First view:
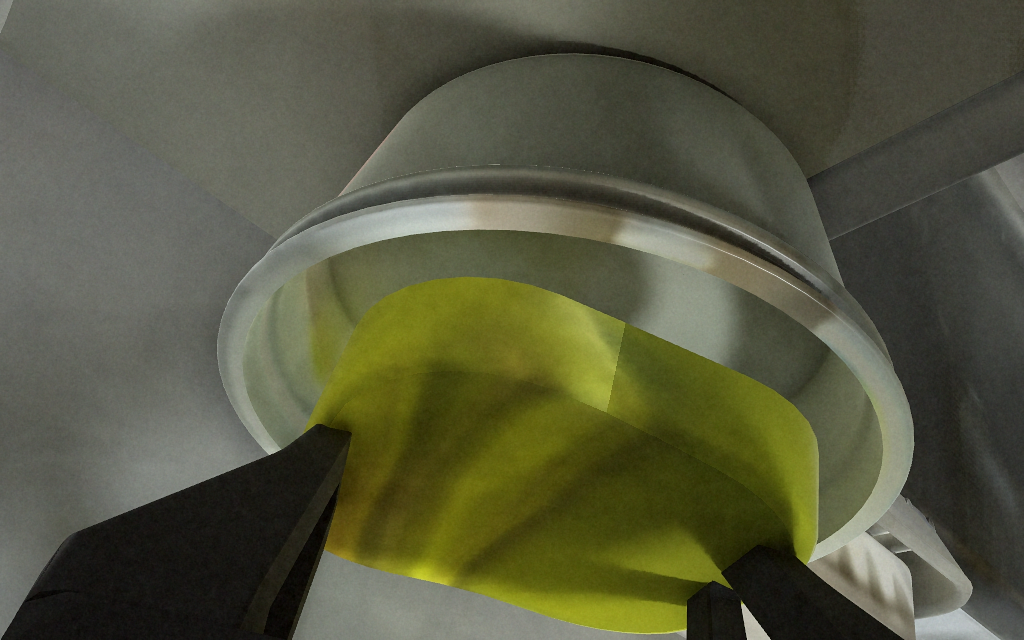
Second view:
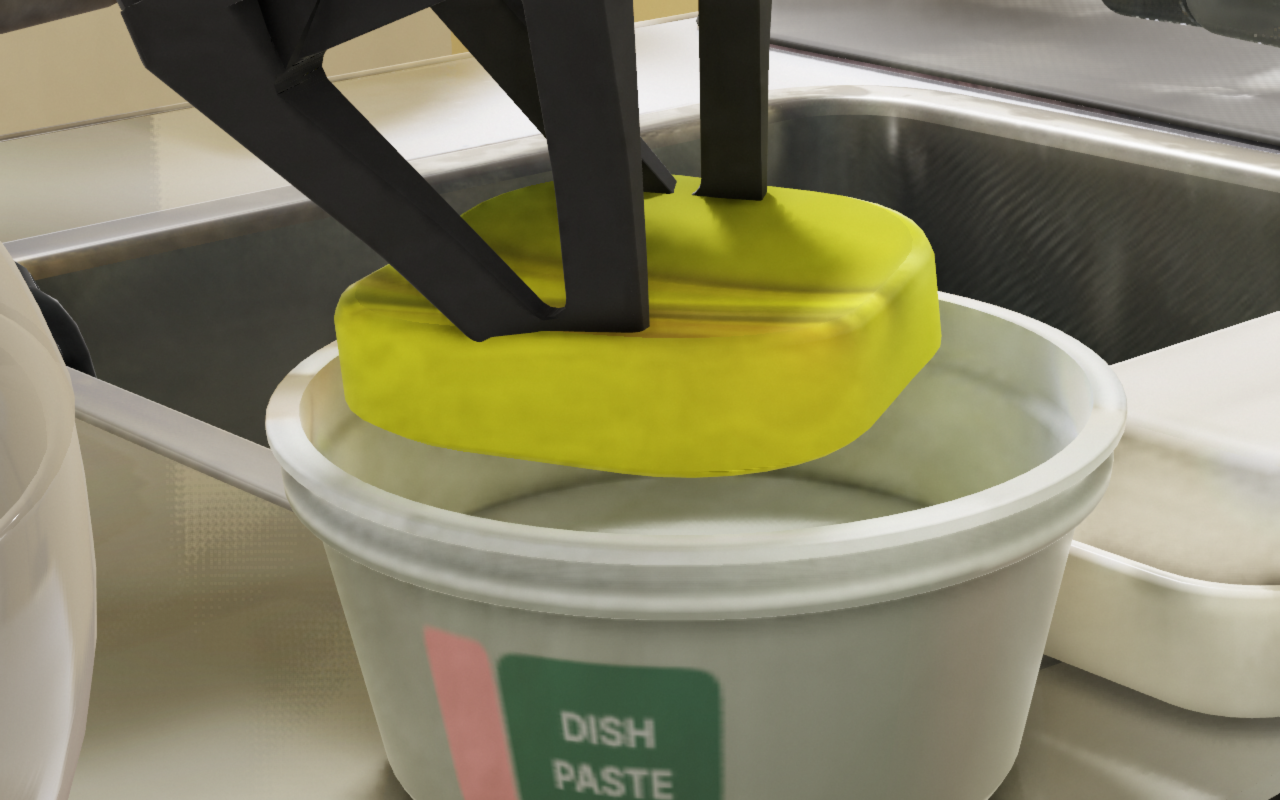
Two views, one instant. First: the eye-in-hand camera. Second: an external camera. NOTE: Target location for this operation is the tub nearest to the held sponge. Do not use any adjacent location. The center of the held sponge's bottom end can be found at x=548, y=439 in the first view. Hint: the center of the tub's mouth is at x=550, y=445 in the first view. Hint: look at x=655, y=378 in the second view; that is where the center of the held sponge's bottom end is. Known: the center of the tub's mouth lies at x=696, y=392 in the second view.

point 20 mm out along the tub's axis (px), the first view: x=536, y=542
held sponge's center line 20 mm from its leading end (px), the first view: x=531, y=538
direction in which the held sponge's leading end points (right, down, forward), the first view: [0.17, -0.77, 0.62]
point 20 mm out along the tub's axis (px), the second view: x=696, y=264
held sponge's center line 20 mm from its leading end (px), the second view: x=651, y=250
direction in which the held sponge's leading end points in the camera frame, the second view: [0.03, 0.94, 0.33]
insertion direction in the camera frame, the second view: [0.01, 0.95, 0.32]
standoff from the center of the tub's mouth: 2.4 mm
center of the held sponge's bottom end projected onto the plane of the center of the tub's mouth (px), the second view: x=655, y=392
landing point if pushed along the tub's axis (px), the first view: x=549, y=428

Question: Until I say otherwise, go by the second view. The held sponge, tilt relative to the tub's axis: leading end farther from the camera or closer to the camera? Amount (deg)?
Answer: farther, 1°

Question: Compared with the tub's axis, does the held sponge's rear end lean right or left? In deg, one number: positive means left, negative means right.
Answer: 1

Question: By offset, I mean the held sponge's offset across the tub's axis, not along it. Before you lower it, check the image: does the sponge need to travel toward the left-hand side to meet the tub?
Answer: No

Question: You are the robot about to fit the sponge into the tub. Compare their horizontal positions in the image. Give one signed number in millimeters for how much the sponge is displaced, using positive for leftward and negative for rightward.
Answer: +6.2 mm

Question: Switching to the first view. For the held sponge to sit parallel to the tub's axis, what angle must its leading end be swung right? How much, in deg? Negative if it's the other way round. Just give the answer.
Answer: -1
